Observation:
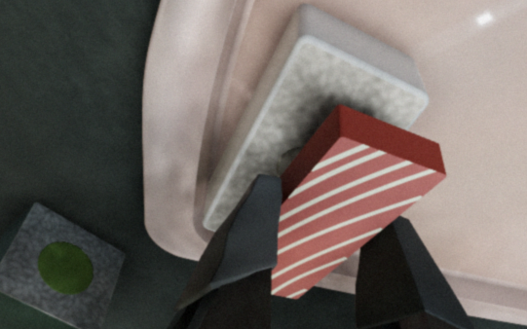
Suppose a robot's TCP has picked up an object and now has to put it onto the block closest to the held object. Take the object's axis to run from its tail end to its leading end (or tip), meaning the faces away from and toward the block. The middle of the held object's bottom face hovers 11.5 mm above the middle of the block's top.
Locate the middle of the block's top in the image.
[304, 170]
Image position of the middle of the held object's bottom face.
[313, 206]
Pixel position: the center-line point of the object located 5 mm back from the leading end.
[313, 222]
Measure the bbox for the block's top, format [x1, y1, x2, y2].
[196, 37, 433, 264]
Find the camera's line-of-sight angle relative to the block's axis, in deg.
39.2°
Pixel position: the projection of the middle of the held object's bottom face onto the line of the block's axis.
[305, 198]
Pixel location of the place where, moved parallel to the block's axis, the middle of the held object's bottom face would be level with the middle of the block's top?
[312, 178]
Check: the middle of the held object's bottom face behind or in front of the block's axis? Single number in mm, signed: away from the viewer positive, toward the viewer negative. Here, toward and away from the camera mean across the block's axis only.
3.0
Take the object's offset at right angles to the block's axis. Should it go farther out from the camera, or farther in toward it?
Farther in toward the camera, 3.0 mm.
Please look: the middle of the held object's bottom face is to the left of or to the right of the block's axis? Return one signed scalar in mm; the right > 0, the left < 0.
2.1
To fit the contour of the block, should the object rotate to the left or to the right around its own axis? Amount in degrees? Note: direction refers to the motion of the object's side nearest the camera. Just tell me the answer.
right, 0.4°
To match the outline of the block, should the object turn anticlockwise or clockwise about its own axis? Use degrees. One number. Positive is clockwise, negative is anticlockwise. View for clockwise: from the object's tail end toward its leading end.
0.4
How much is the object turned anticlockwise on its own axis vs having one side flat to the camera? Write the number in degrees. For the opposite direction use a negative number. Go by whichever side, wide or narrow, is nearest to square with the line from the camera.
-29.1
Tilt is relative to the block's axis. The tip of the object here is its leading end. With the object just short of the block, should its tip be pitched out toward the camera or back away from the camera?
Back away from the camera
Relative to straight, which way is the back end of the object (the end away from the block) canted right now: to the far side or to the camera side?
Far side
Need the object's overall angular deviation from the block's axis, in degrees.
13.3°
